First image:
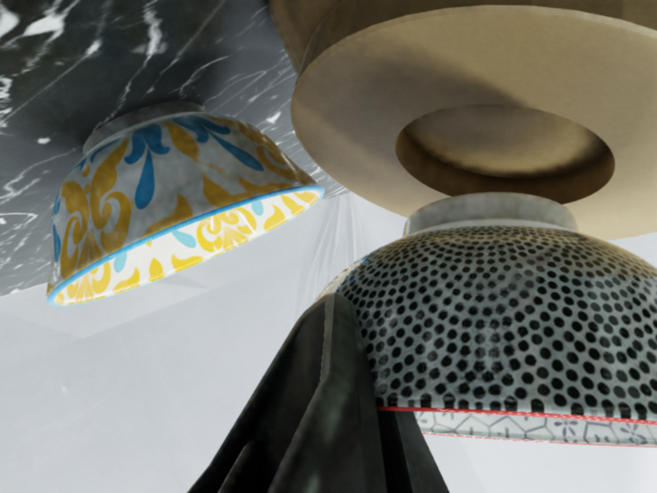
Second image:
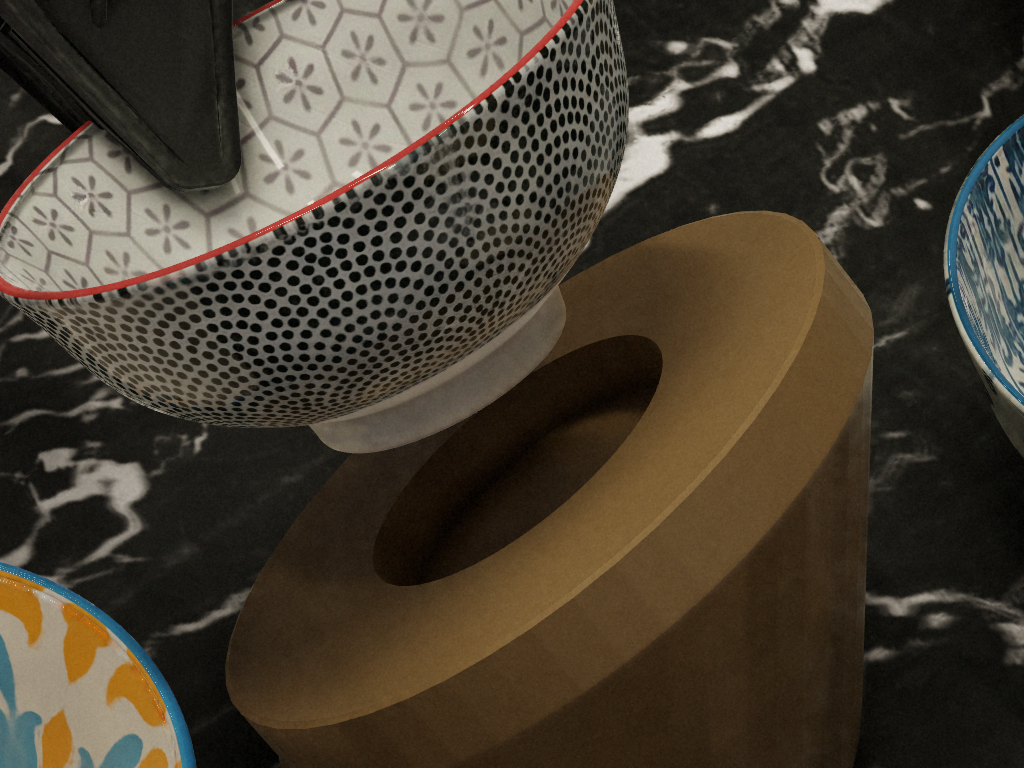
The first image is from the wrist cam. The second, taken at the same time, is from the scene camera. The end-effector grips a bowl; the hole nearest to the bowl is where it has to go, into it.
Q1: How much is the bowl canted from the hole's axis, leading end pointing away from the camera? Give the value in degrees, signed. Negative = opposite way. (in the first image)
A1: 1
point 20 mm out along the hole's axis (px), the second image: (447, 375)
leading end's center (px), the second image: (444, 374)
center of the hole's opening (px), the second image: (515, 458)
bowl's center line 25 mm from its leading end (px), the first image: (489, 308)
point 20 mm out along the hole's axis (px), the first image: (487, 224)
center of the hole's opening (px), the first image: (498, 164)
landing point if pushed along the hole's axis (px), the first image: (497, 164)
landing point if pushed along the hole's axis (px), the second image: (515, 459)
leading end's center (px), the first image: (486, 226)

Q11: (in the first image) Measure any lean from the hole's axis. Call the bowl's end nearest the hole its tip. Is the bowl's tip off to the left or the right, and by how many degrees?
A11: The left, 10°

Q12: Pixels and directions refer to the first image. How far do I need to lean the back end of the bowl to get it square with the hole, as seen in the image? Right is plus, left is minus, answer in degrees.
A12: -10°
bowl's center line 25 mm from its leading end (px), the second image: (377, 256)
